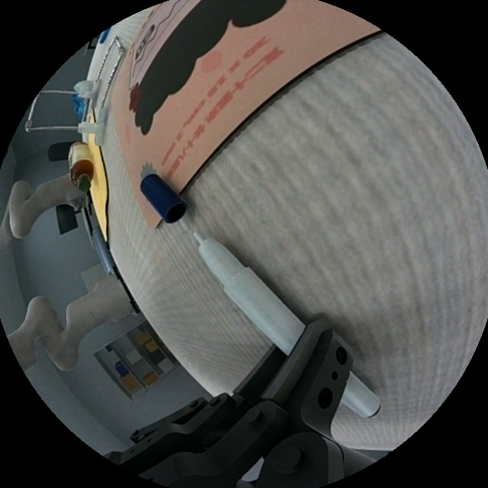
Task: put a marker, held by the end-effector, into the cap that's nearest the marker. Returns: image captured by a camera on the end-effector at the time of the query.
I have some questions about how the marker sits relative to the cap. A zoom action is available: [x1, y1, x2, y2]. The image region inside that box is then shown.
[140, 170, 270, 300]
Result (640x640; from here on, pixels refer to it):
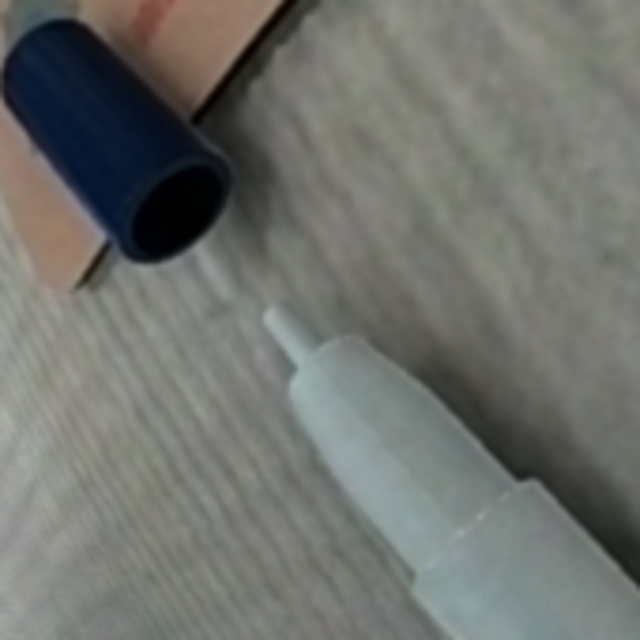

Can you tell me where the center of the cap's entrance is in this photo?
(177, 211)

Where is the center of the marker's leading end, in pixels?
(276, 311)

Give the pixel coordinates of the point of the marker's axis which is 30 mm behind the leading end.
(502, 567)

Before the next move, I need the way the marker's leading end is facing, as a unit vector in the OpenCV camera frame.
[-0.67, -0.71, 0.21]

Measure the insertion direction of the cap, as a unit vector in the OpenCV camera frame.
[-0.71, -0.67, 0.22]

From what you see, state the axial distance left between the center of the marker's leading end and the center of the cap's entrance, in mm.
19 mm

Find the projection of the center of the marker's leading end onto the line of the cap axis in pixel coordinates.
(291, 332)

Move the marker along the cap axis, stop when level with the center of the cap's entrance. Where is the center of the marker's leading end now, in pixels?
(158, 185)

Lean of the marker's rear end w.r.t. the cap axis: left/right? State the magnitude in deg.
Left, 3°

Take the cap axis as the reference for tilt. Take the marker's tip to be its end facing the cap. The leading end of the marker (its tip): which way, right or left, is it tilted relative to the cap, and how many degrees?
Right, 3°

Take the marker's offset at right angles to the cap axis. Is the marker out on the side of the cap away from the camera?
No

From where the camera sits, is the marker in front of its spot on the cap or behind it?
in front
